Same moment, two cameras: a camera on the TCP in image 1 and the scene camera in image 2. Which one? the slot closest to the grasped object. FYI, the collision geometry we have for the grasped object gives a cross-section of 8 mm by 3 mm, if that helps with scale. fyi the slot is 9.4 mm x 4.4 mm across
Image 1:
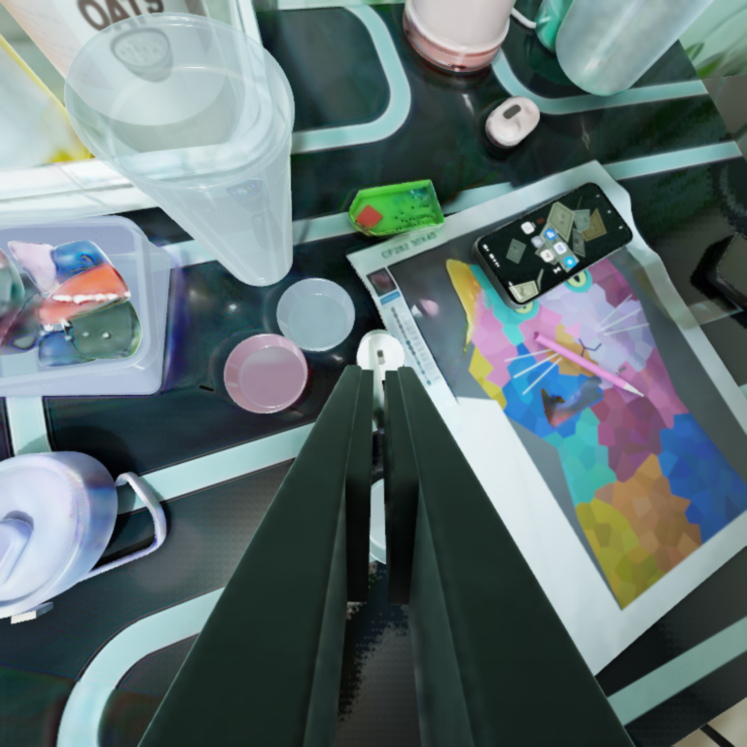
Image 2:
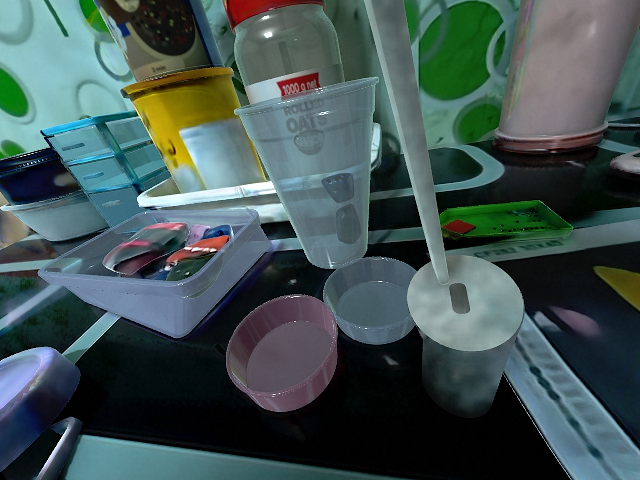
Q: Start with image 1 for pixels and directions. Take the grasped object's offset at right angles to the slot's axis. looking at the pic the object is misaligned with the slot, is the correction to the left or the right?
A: to the right
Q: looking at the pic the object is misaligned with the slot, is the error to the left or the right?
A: to the left
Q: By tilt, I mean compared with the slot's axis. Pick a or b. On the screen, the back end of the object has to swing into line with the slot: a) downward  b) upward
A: b
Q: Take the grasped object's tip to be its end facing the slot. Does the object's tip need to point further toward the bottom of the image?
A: Yes
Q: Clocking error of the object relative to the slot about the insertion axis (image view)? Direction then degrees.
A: CCW 12 deg
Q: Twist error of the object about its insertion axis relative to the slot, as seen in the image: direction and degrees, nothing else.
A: counterclockwise 12°
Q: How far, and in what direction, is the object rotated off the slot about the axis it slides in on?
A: 12 degrees counterclockwise
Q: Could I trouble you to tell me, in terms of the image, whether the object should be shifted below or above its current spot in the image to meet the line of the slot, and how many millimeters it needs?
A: Below, 7 mm
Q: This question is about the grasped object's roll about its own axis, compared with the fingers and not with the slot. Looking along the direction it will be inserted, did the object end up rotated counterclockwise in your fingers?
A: Yes
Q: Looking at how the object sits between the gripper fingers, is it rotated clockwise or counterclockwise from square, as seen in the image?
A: Counterclockwise
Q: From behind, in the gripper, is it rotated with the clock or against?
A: against
